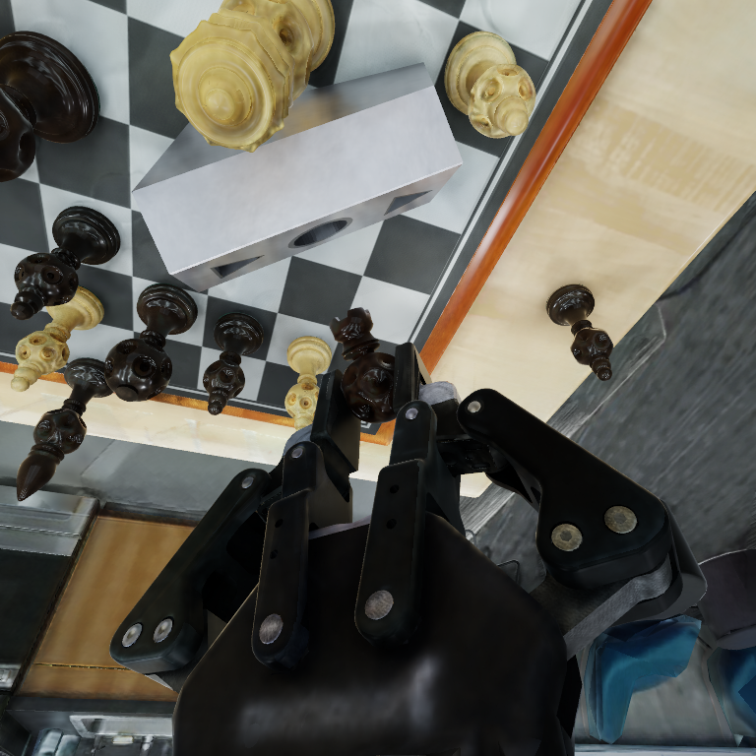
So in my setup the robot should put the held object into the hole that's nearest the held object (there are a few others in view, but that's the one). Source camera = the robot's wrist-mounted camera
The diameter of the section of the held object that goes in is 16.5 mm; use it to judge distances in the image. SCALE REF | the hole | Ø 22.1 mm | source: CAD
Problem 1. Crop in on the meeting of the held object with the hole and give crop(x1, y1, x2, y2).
crop(200, 160, 530, 490)
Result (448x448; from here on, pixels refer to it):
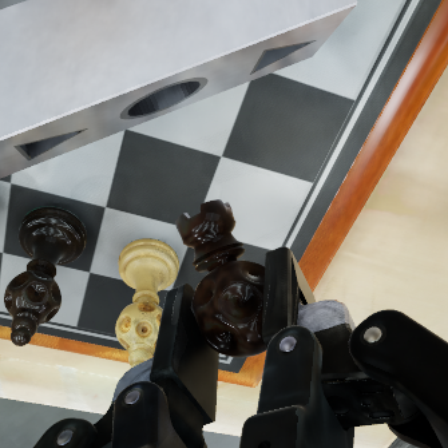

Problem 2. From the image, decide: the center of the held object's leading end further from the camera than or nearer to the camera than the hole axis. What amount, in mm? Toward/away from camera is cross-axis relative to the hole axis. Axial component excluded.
2.0 mm nearer

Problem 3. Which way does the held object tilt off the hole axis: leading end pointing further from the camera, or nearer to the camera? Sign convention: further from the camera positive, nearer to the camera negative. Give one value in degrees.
15

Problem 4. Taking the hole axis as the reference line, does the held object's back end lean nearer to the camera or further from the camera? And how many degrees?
15° nearer

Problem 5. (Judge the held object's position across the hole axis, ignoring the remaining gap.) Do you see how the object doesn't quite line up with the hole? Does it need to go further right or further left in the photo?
It needs to go further right.

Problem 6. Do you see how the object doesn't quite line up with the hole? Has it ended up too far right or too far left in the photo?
It's ended up too far left.

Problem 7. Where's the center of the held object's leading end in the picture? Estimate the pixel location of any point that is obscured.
x=201, y=211

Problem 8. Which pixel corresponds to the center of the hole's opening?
x=164, y=99

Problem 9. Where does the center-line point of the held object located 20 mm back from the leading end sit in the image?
x=227, y=275

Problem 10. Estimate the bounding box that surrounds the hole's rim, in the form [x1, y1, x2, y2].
[127, 81, 199, 115]

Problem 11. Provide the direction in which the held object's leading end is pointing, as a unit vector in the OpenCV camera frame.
[-0.37, -0.92, 0.15]

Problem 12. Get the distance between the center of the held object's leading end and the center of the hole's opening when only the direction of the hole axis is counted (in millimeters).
33.1

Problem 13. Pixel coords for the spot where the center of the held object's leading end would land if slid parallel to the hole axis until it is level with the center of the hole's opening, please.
x=154, y=101
